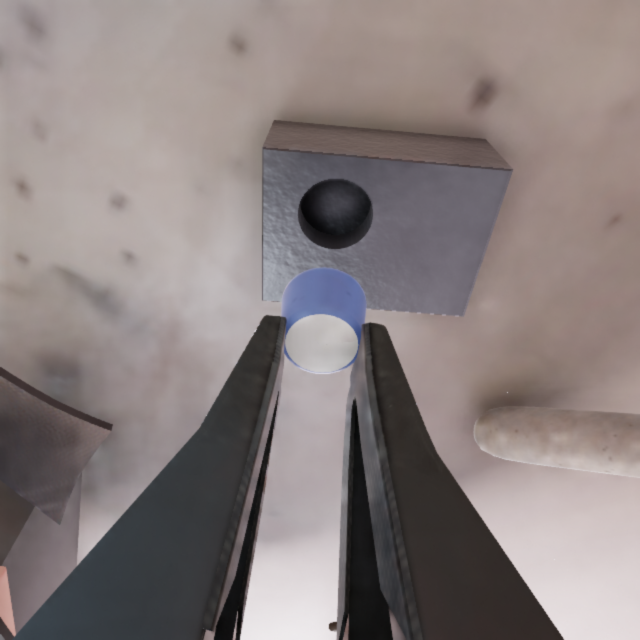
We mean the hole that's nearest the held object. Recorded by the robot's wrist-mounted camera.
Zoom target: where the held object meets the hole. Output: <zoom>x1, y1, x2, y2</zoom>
<zoom>180, 90, 480, 390</zoom>
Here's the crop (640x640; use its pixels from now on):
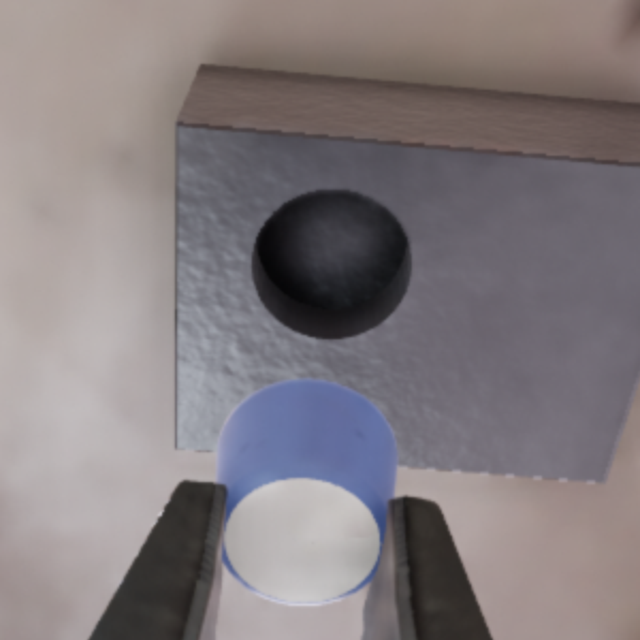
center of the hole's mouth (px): (331, 268)
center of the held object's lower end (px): (307, 457)
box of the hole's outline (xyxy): [251, 189, 411, 339]
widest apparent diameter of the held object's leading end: 180 px
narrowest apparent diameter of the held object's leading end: 152 px
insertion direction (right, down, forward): [0.03, -0.60, 0.80]
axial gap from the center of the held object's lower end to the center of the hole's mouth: 32.2 mm
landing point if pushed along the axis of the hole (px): (312, 320)
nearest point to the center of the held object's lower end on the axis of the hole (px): (331, 397)
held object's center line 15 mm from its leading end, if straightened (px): (303, 546)
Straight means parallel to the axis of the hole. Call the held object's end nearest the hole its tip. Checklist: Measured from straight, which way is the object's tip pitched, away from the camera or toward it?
The tip is pitched 3° away from the camera.
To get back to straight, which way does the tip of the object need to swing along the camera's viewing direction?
Toward the camera
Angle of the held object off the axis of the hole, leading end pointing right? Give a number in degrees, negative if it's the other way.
1
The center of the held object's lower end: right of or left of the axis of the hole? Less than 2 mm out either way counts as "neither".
left
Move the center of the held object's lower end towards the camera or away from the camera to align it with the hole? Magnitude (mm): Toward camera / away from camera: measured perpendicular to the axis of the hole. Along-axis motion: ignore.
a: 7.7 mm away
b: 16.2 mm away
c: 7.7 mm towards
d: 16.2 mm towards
c
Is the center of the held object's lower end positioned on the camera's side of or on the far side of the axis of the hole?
far side
